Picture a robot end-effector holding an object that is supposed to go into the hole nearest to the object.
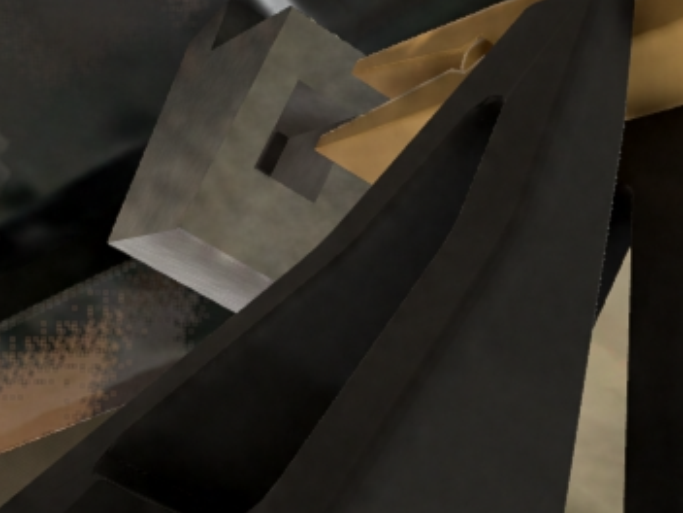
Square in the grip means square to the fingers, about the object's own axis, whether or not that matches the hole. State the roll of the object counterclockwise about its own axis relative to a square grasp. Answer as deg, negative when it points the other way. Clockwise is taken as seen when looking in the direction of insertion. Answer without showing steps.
0
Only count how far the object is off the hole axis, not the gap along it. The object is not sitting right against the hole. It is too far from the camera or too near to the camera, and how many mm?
Too far from the camera, by 2.2 mm.
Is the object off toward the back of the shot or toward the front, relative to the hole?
Toward the back
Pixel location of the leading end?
(365, 122)
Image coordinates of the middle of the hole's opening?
(306, 141)
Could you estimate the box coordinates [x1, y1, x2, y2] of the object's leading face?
[314, 60, 414, 185]
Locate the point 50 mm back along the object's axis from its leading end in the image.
(573, 55)
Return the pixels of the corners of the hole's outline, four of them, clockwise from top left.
(298, 79), (356, 116), (314, 203), (254, 167)
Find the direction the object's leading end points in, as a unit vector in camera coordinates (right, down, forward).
[-0.45, 0.15, 0.88]
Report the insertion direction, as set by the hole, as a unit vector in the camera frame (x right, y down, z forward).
[-0.46, 0.15, 0.88]
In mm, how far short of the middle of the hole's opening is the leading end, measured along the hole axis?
16.3 mm
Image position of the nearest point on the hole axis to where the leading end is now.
(352, 126)
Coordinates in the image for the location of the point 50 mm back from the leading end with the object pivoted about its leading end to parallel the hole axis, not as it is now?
(576, 57)
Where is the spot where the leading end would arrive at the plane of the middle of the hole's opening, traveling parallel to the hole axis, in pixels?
(318, 137)
